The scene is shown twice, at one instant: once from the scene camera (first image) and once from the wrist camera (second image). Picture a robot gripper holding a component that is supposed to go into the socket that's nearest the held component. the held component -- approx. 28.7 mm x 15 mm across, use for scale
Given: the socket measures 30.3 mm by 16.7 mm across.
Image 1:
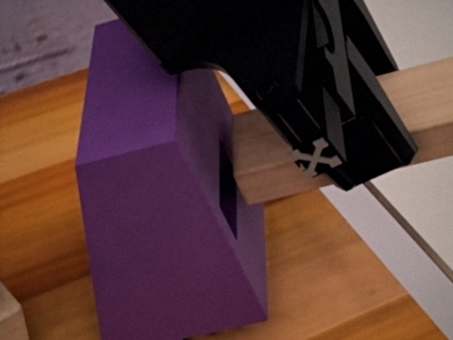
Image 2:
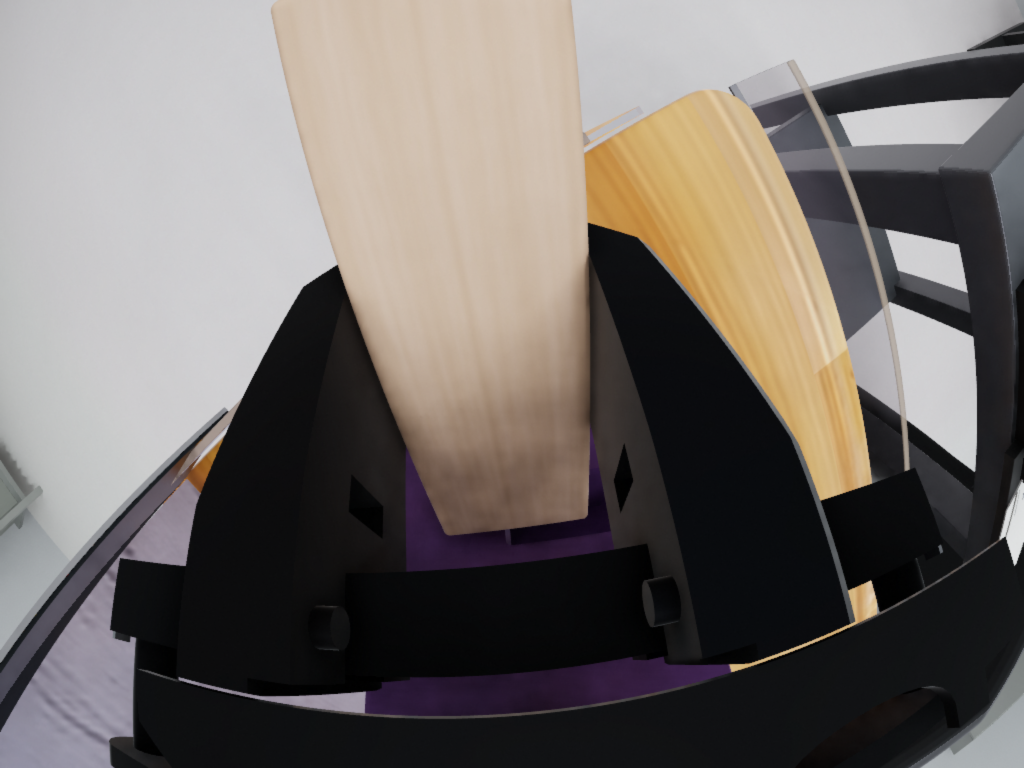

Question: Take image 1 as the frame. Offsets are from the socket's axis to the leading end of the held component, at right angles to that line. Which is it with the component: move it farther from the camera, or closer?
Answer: Move it closer to the camera, 9.6 mm.
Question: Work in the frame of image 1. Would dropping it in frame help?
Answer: Yes
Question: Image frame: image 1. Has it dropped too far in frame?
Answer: No
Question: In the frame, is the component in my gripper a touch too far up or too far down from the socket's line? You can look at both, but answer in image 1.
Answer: up
